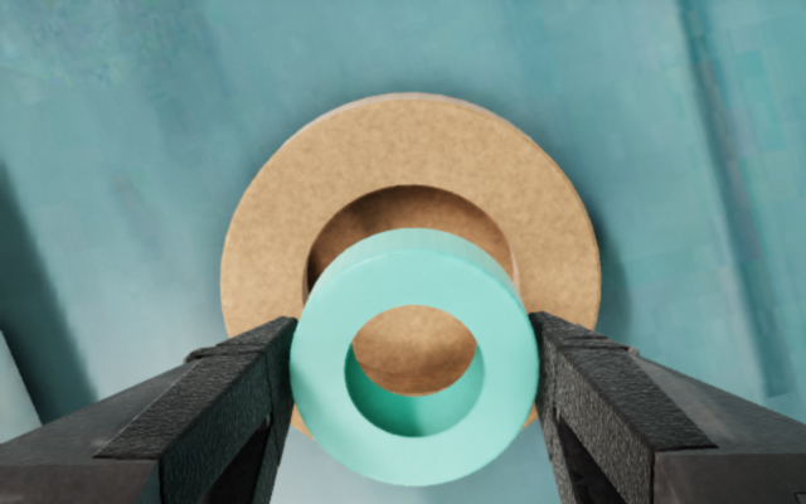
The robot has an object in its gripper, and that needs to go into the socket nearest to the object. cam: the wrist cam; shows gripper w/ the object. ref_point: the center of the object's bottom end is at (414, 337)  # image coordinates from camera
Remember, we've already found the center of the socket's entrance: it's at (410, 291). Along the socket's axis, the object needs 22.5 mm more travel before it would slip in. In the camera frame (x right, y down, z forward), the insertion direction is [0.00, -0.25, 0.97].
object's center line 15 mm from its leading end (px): (414, 364)
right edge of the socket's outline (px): (519, 287)
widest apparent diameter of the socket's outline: 218 px
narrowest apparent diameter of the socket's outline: 208 px
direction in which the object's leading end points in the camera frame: [0.01, -0.22, 0.97]
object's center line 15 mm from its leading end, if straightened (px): (415, 366)
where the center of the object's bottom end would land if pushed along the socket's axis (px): (412, 302)
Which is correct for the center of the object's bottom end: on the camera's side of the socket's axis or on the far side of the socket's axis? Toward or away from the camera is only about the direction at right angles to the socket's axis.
far side
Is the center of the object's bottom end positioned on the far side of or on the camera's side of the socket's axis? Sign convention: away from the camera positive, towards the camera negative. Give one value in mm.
2
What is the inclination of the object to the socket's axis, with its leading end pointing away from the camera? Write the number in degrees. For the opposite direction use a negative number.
1
